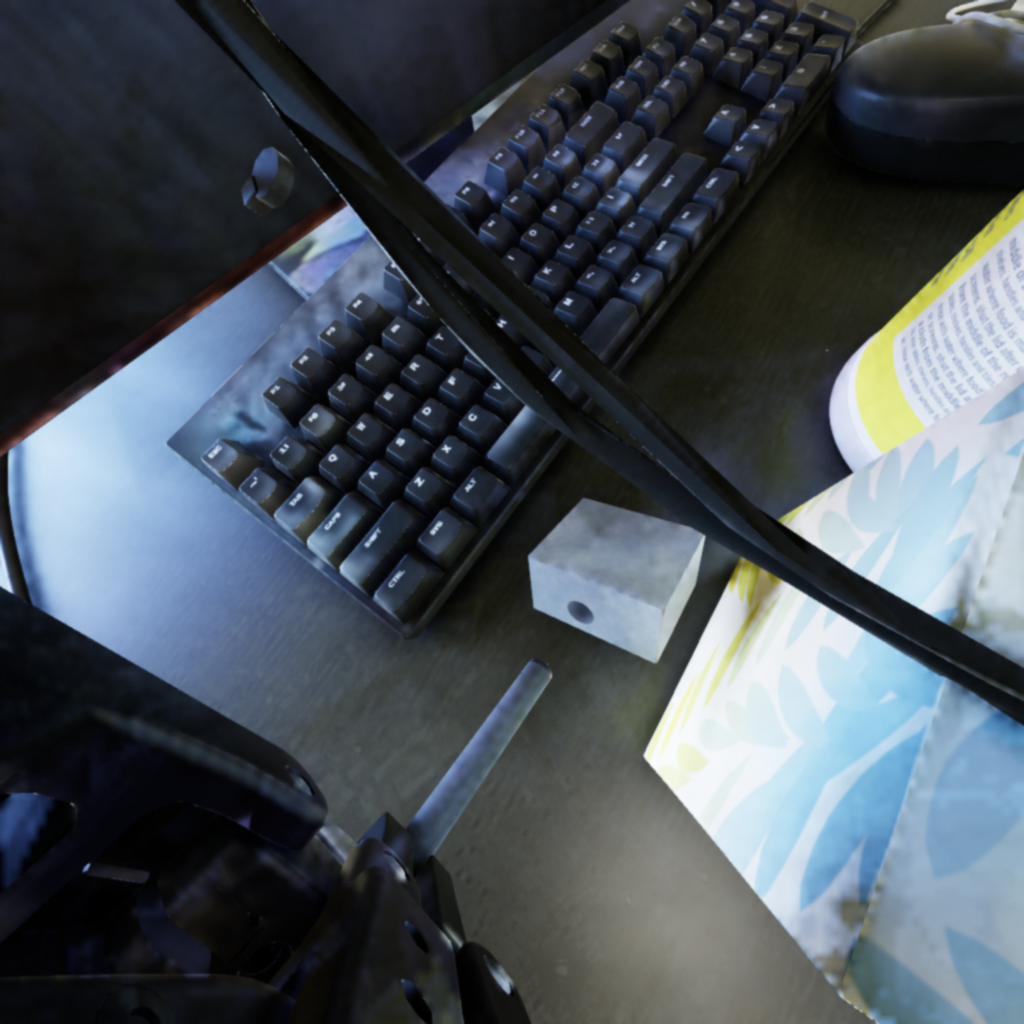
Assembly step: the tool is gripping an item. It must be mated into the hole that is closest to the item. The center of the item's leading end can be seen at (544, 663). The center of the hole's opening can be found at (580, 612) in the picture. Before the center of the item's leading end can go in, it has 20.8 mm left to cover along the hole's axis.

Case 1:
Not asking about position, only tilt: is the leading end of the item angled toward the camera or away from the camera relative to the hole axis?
away
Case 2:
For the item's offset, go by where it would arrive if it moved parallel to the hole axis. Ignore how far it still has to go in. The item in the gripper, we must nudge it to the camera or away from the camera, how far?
To the camera, 5.1 mm.
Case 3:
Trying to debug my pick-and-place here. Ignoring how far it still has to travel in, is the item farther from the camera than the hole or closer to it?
Farther
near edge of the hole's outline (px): (585, 605)
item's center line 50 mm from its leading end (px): (440, 812)
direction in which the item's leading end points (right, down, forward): [0.55, -0.48, 0.68]
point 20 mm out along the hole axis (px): (549, 655)
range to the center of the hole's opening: 15.3 cm
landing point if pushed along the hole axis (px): (575, 619)
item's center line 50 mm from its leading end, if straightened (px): (437, 813)
